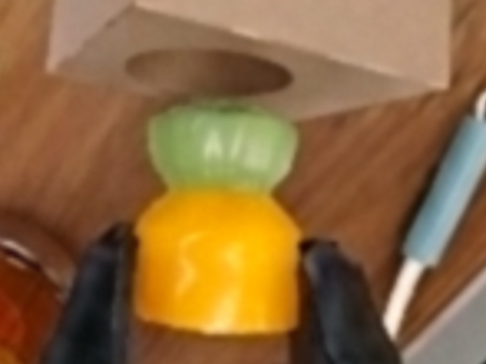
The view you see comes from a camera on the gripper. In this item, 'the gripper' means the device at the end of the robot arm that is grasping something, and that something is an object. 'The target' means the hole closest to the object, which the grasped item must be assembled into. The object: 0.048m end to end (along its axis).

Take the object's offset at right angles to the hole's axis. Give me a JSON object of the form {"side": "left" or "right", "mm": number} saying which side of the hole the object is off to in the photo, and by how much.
{"side": "right", "mm": 4.7}
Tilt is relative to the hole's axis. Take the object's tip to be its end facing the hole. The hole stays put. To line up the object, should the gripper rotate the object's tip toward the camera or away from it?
Rotate the tip 2° away from the camera.
